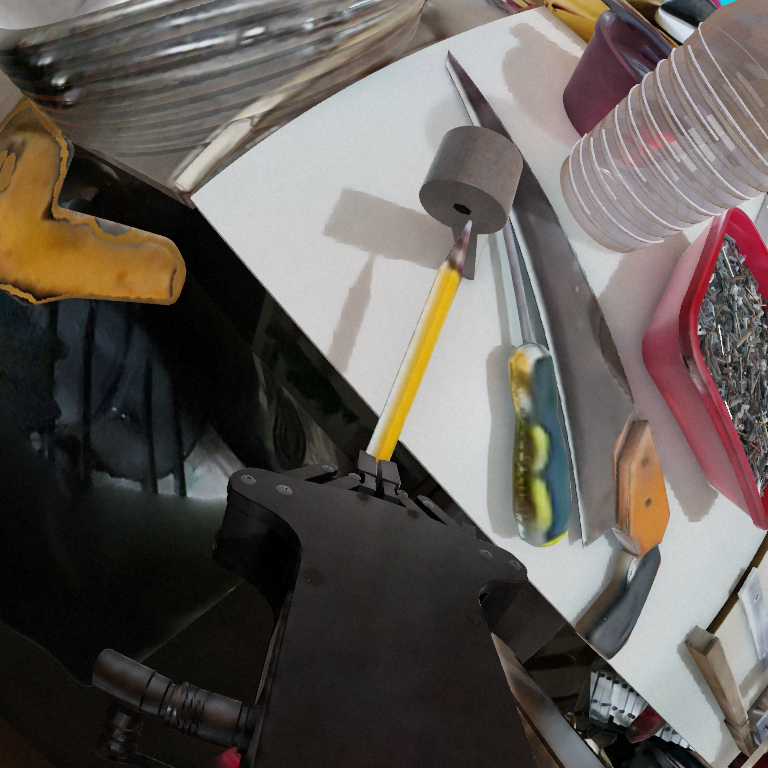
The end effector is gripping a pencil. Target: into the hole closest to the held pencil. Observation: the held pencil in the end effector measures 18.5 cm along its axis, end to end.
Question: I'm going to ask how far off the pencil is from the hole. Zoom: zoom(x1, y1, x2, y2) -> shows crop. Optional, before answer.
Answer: zoom(430, 180, 530, 280)
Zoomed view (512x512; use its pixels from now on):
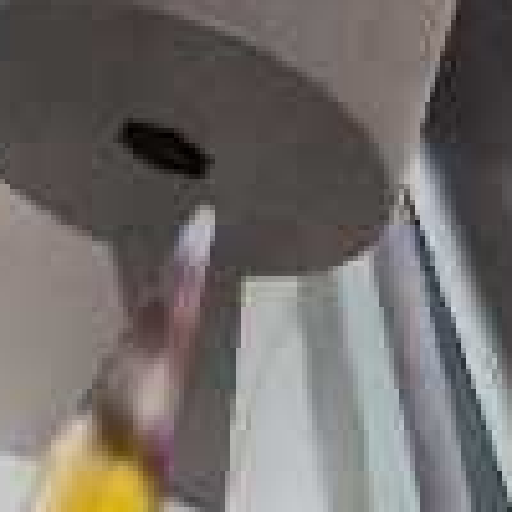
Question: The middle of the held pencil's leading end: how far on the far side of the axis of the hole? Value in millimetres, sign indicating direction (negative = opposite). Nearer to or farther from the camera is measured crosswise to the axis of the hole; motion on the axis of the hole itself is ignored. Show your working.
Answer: Leading end at (207, 209), hole at (165, 150)
Gap along the axis ≈ 0.8 mm
Pushed straight in, it lands at (209, 201)
Its miss has a component of 33.7 px away from the camera
Scale that way ≈ 6.01 px/mm
Offset = 33.7 / 6.01 = 5.6 mm
Answer: 5.6
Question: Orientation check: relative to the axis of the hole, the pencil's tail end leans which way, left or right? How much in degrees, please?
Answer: Left, 2 degrees
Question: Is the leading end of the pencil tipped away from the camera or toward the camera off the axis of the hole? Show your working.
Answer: If it were straight, the pencil would be seen about 59° from end-on
It's seen about 65° from end-on
Its tail end leans 65 - 59 = 6° away from the camera, so its leading end points toward the camera
Answer: Toward
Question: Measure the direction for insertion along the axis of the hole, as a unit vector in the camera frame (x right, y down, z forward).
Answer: [0.35, -0.93, 0.08]
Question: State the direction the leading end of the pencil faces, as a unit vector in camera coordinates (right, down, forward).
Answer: [0.37, -0.93, -0.03]
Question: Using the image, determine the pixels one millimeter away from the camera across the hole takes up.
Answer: 6.2
